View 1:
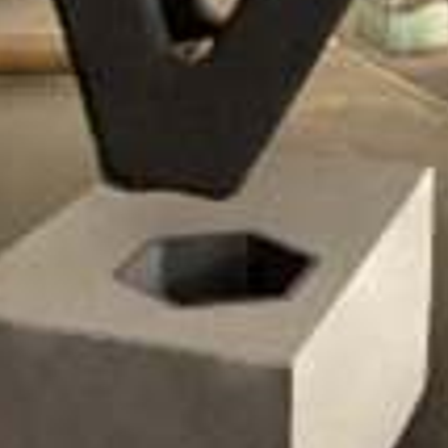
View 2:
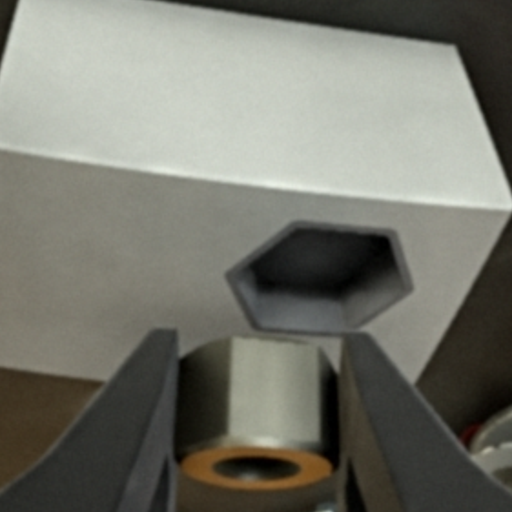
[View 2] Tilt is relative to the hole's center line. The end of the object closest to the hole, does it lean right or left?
It leans right.
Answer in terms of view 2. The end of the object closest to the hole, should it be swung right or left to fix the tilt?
It should be swung left.
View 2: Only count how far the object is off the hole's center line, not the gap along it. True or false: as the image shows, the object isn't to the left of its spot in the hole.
False
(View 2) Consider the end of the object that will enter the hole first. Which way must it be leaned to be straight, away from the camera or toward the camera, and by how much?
Away from the camera, 11°
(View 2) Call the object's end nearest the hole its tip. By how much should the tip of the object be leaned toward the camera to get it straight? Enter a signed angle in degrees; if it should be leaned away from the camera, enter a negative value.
-11°
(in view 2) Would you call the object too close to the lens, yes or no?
No
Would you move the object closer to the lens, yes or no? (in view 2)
Yes
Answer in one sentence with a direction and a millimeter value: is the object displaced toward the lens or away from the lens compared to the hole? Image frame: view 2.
It is displaced 4 mm away from the lens.
